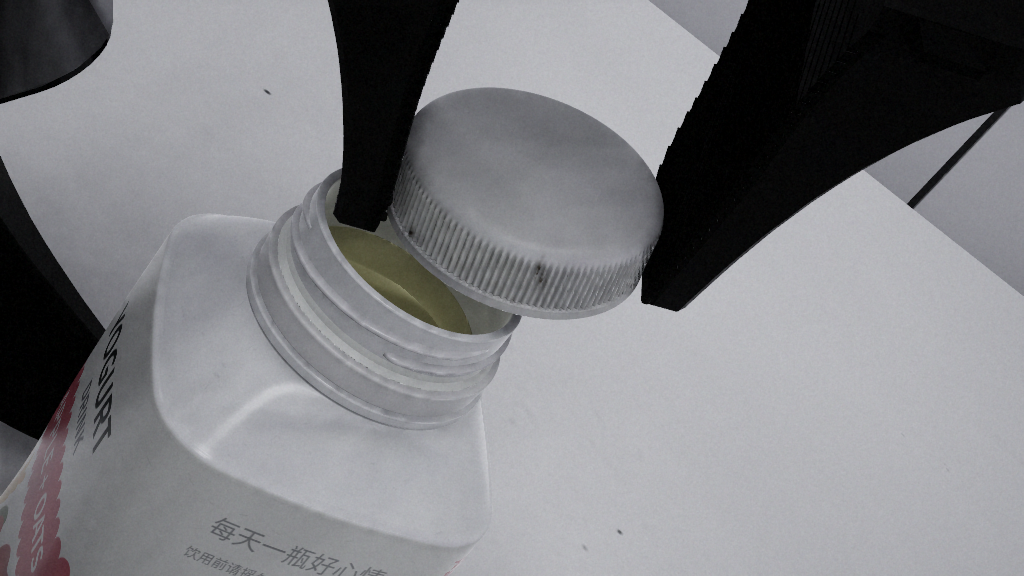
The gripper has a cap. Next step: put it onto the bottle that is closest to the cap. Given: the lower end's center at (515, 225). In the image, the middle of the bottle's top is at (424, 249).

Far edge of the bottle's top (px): (461, 203)
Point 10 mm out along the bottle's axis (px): (460, 201)
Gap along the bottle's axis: 8.6 mm
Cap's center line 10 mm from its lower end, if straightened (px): (553, 177)
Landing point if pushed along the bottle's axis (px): (483, 265)

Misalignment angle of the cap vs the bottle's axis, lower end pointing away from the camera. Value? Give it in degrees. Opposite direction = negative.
8.6

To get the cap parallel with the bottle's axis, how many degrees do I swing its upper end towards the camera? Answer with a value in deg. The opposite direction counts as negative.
-8.6

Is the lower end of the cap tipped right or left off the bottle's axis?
Right

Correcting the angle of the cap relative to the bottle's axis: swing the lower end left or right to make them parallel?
Left

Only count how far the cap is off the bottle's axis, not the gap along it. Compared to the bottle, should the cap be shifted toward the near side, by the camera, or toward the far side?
Toward the near side, 7.0 mm.

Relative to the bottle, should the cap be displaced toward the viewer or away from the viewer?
Toward the viewer

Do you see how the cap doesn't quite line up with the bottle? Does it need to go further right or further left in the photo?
It needs to go further left.

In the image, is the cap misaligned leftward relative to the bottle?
No
